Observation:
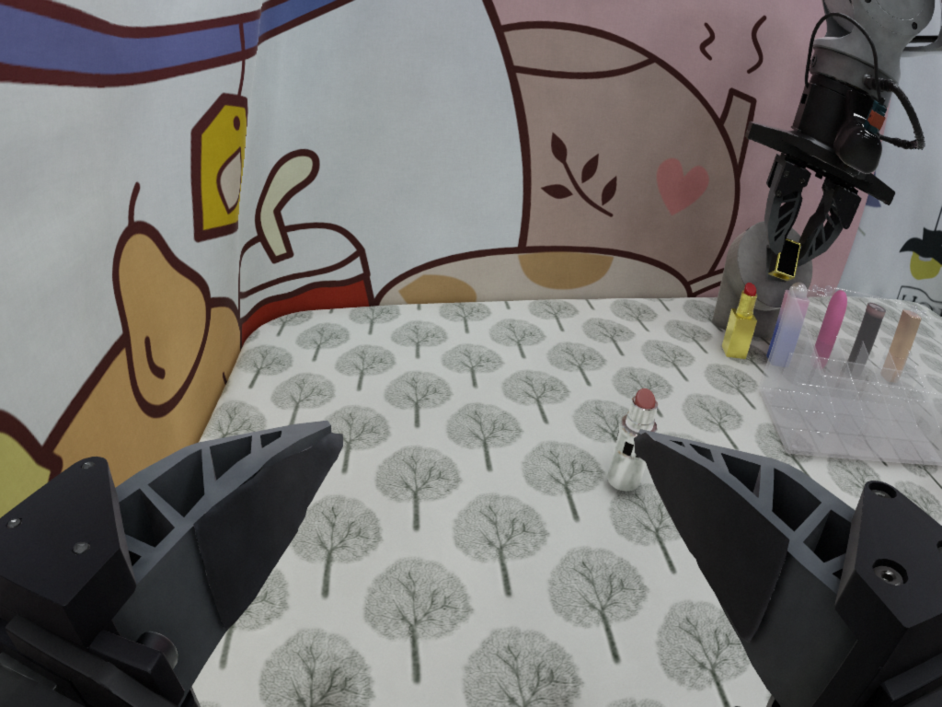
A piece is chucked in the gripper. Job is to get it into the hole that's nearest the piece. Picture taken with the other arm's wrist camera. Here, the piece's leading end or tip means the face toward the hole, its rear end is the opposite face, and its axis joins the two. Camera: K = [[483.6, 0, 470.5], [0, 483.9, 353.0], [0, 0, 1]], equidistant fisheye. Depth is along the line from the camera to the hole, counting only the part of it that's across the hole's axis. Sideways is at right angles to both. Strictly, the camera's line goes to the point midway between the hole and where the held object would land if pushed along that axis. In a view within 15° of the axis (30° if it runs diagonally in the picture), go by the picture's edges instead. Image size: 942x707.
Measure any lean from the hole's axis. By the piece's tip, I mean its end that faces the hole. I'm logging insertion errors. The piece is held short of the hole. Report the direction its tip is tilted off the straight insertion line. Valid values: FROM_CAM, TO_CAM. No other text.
FROM_CAM
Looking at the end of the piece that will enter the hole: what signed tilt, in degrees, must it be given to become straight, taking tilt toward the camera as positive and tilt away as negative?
6°
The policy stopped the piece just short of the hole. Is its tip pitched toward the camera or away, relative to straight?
Its tip is pitched away from the camera.
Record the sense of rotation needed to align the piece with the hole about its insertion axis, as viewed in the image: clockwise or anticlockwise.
anticlockwise
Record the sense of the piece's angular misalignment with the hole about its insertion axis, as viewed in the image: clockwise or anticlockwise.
clockwise
